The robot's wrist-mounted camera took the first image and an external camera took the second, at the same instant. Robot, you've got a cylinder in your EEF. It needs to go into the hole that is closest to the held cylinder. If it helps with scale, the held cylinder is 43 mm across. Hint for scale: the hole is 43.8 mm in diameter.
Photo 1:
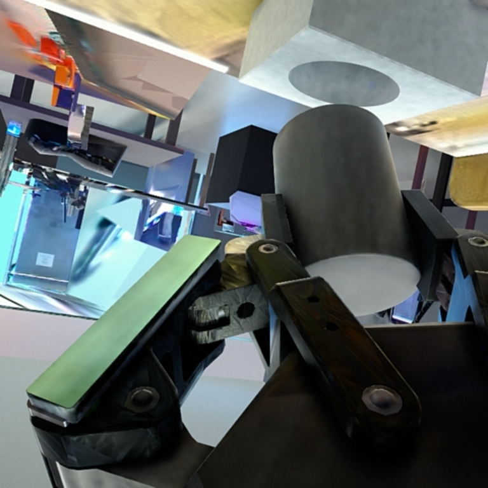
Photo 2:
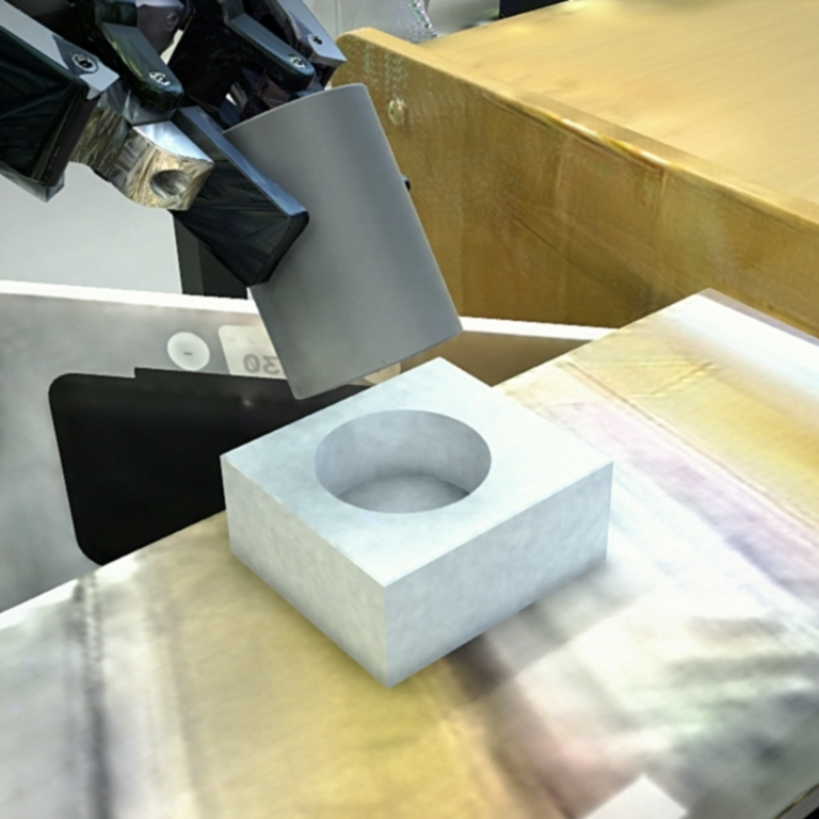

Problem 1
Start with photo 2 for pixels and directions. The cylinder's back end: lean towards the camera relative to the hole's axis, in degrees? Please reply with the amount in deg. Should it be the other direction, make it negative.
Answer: -28
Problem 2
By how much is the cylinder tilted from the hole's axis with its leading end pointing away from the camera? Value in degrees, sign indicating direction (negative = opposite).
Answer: -28
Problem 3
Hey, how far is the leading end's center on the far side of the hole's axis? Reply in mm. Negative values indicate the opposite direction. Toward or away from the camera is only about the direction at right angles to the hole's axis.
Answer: 2
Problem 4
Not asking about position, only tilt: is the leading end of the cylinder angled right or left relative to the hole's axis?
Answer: right
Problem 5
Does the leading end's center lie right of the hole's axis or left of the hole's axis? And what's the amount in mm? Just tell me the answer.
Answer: left, 5 mm
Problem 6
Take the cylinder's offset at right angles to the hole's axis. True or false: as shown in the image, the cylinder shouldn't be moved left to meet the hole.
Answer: True
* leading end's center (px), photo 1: (328, 147)
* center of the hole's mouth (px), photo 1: (342, 86)
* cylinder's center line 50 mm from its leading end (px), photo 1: (345, 258)
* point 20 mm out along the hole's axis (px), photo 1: (332, 135)
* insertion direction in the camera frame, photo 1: [0.21, -0.98, 0.02]
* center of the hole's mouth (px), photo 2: (402, 458)
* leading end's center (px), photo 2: (379, 364)
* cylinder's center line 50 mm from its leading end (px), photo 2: (298, 166)
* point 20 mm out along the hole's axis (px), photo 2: (400, 390)
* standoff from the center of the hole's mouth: 26 mm
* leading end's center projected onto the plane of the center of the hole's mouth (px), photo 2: (383, 455)
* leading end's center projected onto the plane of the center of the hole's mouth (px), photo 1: (342, 81)
